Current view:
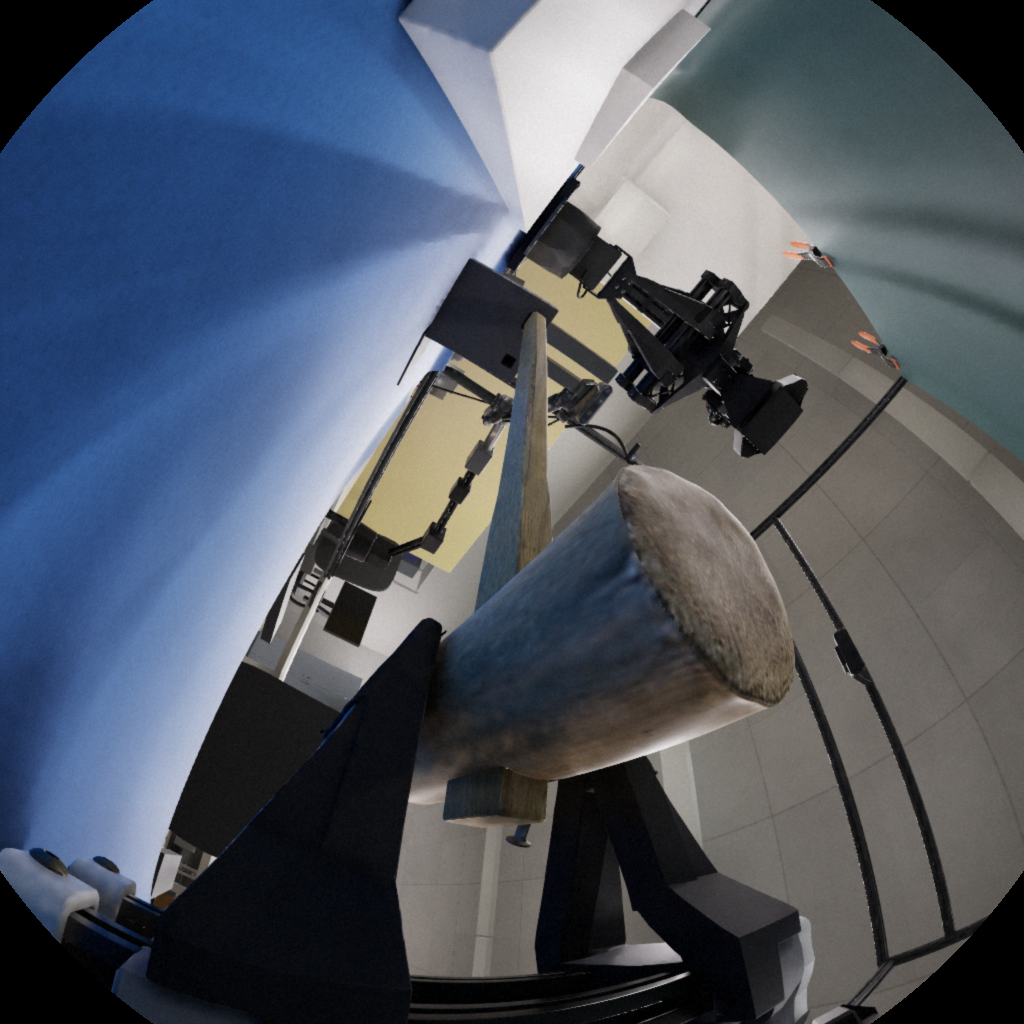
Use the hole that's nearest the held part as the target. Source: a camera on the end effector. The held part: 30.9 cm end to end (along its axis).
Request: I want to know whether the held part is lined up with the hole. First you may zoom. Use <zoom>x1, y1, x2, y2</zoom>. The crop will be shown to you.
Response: <zoom>480, 280, 580, 380</zoom>
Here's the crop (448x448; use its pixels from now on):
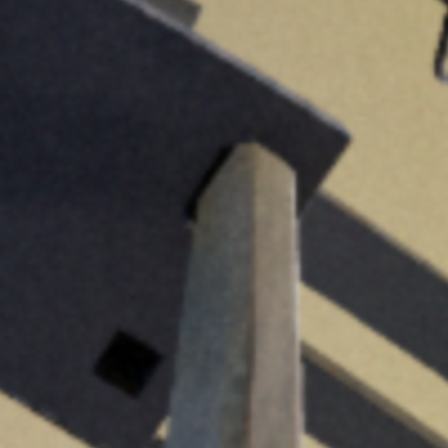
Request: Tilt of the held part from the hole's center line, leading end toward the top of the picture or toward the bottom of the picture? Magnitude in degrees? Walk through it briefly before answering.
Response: Leading end at (246, 192)
50 mm back along its center line: (238, 292)
If it were straight, that would be at (255, 240)
The difference has a component of 53.4 px toward the bottom of the picture
At about 6.79 px/mm, that's 53.4 / 6.79 = 7.9 mm
Its rear end leans asin(7.9 / 50) = 9° that way, so its leading end points toward the top of the picture
So: 9° up
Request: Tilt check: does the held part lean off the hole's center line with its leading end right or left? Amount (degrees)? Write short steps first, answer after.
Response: Leading end at (246, 192)
50 mm back along its center line: (238, 292)
If it were straight, that would be at (255, 240)
The difference has a component of 15.9 px left
At about 7.08 px/mm, that's 15.9 / 7.08 = 2.2 mm
Its rear end leans asin(2.2 / 50) = 3° that way, so its leading end points right
So: 3° right
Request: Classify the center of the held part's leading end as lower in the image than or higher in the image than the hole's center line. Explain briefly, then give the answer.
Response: Leading end at (246, 192), hole at (234, 199)
Gap along the axis ≈ 11.7 mm
Pushed straight in, it lands at (244, 183)
Its miss has a component of 16.9 px toward the top of the picture
Scale that way ≈ 5.62 px/mm
Offset = 16.9 / 5.62 = 3.0 mm
So: Higher
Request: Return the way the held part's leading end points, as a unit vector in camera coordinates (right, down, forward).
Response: [0.07, -0.67, 0.74]
